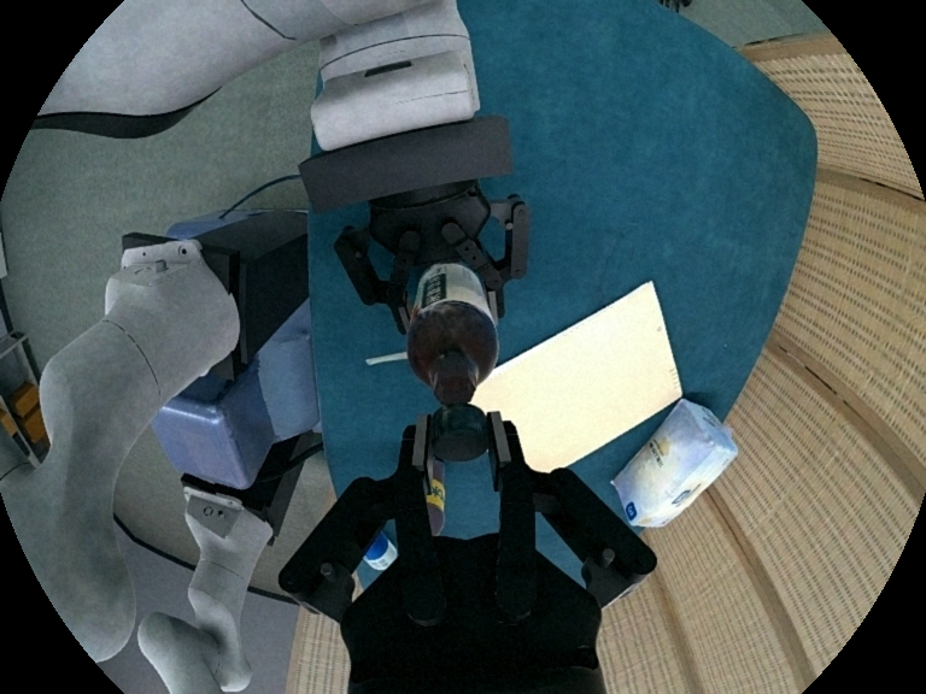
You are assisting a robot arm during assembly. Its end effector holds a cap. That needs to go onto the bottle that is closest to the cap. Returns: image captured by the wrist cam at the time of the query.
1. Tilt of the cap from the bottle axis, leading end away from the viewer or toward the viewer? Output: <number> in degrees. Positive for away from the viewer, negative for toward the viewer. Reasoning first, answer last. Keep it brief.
If it were straight, the cap would be seen about 42° from end-on
It's seen about 52° from end-on
Its rear end leans 52 - 42 = 10° away from the viewer, so its leading end points toward the viewer
So: -10

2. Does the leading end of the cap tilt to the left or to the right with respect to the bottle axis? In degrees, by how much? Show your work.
Leading end at (458, 420)
10 mm back along its center line: (459, 434)
If it were straight, that would be at (459, 432)
The difference has a component of 0.1 px to the right
At about 1.91 px/mm, that's 0.1 / 1.91 = 0.1 mm
Its rear end leans asin(0.1 / 10) = 1° that way, so its leading end points to the left
So: Left, 1°

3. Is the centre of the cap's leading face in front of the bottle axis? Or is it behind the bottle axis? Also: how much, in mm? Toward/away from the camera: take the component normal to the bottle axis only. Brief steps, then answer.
Leading end at (458, 420), bottle at (454, 391)
Gap along the axis ≈ 15.3 mm
Pushed straight on, it lands at (457, 402)
Its miss has a component of 11.2 px away from the viewer
Scale that way ≈ 1.37 px/mm
Offset = 11.2 / 1.37 = 8.2 mm
So: Behind, 8.2 mm
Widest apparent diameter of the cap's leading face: 55 px
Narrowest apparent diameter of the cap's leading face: 33 px
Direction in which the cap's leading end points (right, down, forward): [-0.06, -0.63, 0.77]
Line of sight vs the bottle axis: 37°
